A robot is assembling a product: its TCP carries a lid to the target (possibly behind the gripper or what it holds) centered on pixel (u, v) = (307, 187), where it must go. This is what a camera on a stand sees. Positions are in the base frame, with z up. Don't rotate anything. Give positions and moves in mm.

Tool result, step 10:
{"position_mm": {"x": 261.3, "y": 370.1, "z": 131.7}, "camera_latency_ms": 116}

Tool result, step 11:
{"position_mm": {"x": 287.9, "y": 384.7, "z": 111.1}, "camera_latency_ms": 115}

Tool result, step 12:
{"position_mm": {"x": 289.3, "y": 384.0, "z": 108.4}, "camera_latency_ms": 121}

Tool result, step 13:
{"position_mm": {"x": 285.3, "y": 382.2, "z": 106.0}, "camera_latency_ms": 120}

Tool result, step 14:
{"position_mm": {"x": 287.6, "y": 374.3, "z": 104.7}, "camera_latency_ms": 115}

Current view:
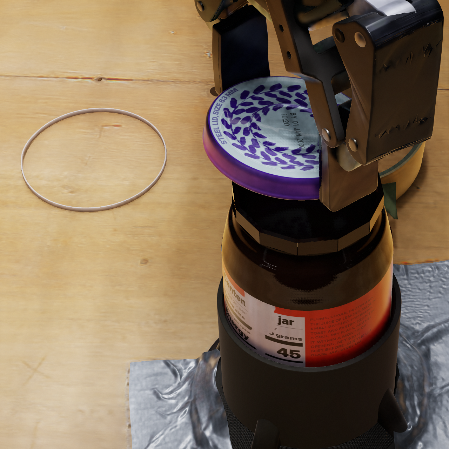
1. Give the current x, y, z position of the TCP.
{"x": 287.6, "y": 374.3, "z": 104.7}

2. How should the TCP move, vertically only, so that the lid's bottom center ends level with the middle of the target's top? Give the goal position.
{"x": 287.6, "y": 374.3, "z": 81.1}
